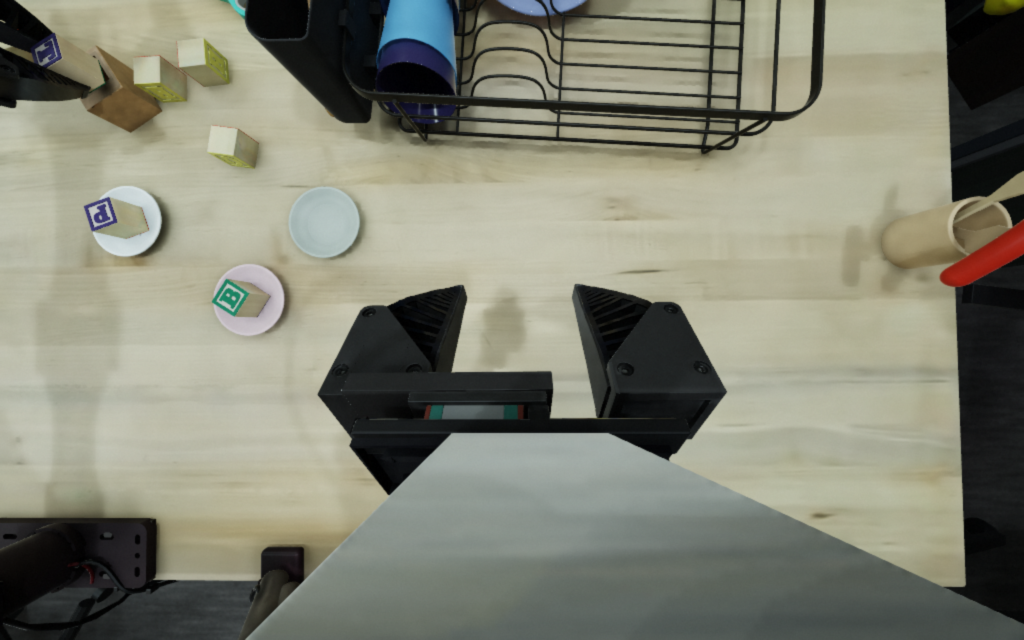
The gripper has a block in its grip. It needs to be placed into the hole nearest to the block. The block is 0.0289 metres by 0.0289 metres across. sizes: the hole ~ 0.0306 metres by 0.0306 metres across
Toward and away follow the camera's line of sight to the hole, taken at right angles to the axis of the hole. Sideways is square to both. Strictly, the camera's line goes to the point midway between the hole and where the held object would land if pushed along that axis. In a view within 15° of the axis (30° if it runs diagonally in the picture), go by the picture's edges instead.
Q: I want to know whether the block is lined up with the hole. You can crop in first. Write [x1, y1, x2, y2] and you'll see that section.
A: [30, 20, 170, 160]
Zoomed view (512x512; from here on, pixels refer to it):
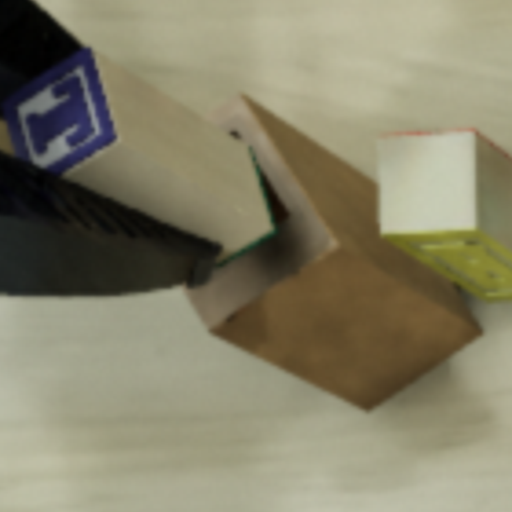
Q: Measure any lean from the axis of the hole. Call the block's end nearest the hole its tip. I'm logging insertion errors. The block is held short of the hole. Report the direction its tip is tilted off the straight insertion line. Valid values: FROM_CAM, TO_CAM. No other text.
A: TO_CAM
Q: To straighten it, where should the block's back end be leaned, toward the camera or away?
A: It should be leaned toward the camera.
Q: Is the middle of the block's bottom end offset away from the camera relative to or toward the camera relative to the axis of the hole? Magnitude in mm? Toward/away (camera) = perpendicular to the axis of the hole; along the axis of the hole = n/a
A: 18.0 mm toward
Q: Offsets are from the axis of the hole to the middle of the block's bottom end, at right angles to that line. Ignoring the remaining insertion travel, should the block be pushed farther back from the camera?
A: Yes.
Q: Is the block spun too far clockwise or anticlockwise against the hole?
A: clockwise
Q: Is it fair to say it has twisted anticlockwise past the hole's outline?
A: No
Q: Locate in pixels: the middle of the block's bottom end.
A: (224, 214)
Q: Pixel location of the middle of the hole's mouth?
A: (219, 202)
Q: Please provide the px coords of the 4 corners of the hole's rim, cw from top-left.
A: (147, 188), (235, 128), (290, 215), (202, 275)
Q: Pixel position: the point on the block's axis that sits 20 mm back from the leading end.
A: (116, 153)
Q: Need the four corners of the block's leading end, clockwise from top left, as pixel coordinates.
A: (170, 197), (252, 147), (278, 232), (195, 282)
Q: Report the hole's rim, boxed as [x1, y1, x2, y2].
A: [147, 128, 290, 275]
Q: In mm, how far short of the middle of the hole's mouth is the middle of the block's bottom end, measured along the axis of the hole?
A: 9.4 mm
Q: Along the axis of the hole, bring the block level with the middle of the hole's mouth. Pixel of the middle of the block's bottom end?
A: (267, 239)
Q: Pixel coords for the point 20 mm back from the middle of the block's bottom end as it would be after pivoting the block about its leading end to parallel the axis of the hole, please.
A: (123, 156)
